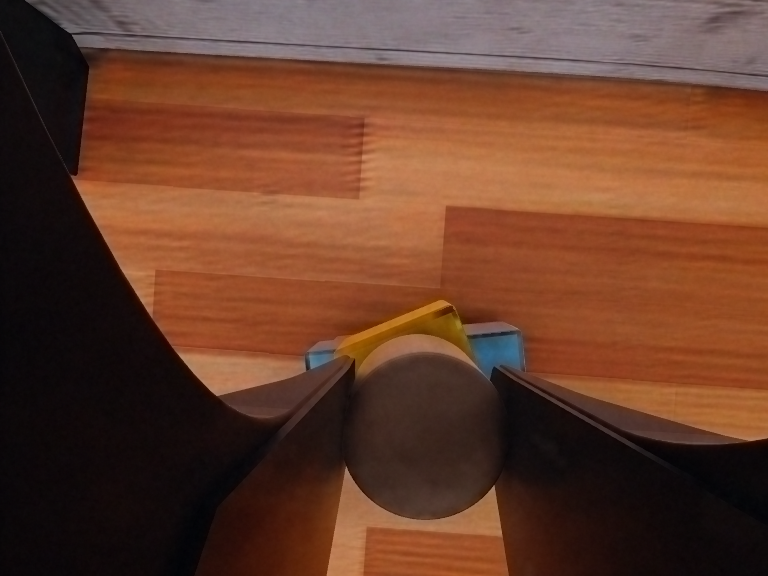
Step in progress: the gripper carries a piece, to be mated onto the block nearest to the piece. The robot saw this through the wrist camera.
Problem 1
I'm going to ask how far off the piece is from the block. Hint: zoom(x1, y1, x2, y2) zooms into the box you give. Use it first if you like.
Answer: zoom(230, 246, 560, 576)
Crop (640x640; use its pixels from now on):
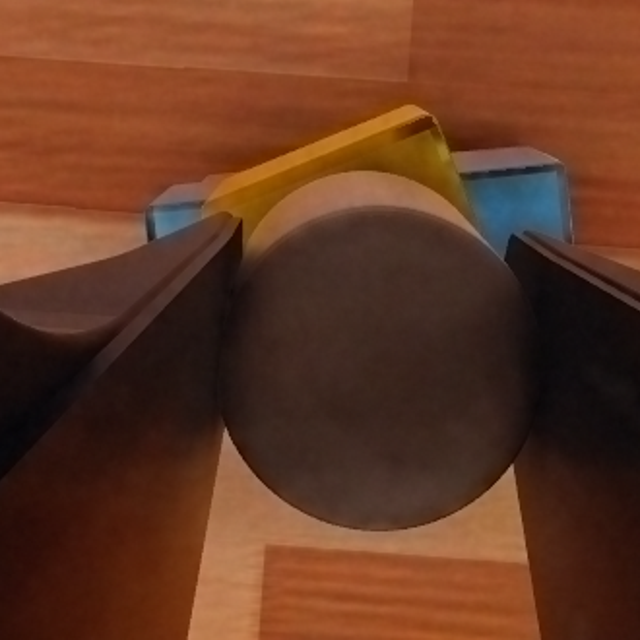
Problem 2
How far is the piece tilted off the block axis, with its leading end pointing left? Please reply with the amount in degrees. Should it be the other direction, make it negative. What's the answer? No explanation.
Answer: 0
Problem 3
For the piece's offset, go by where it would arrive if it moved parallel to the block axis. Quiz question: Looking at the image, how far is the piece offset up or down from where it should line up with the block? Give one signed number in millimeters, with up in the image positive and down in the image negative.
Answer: -1.8 mm
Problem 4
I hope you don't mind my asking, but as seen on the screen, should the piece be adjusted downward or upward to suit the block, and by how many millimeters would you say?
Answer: Upward, 1.8 mm
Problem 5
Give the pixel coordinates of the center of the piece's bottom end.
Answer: (363,299)
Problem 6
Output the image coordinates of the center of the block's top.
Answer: (362,275)
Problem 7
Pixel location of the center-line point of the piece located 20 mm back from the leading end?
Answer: (371,342)
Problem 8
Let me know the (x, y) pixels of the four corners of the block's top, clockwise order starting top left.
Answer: (195,208), (434,110), (529,343), (291,439)
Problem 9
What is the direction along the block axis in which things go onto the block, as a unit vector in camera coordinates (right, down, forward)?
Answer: [0.02, -0.02, 1.00]
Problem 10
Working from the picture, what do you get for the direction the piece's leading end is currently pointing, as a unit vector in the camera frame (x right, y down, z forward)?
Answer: [0.01, -0.03, 1.00]
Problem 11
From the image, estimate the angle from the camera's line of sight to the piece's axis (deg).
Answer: 12
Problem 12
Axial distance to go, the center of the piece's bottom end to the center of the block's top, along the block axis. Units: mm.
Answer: Hard to tell when looking along the axis: about 0 to 9 mm. A look from the side would help.
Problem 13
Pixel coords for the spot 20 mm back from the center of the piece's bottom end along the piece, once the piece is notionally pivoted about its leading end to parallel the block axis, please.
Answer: (370,341)
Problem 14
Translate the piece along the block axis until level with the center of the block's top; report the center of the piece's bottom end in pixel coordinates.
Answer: (362,291)
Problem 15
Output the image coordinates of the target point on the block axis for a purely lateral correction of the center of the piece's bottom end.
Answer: (363,283)
